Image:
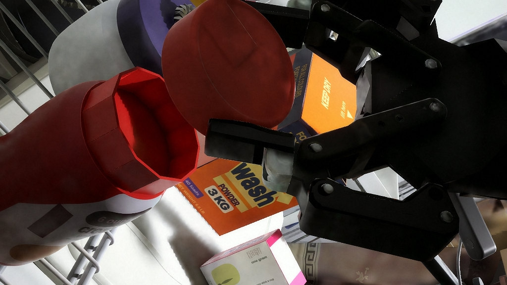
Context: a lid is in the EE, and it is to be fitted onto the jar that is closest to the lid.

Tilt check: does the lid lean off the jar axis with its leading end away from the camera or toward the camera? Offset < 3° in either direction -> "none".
away
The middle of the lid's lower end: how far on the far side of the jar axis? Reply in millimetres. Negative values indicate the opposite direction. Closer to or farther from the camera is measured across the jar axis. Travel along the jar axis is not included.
18
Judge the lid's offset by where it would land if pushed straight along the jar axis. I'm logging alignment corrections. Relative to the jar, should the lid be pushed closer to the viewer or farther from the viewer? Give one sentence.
It should be pushed closer to the viewer.
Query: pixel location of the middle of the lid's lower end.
(216, 79)
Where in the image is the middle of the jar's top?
(160, 123)
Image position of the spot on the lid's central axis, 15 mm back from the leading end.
(237, 67)
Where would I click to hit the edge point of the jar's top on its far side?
(187, 107)
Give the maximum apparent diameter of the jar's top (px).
125
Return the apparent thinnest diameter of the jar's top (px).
69
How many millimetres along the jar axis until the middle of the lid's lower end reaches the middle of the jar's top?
27 mm
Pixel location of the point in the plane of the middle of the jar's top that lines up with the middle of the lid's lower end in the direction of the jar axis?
(173, 103)
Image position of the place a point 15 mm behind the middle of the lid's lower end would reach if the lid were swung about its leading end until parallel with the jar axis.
(242, 65)
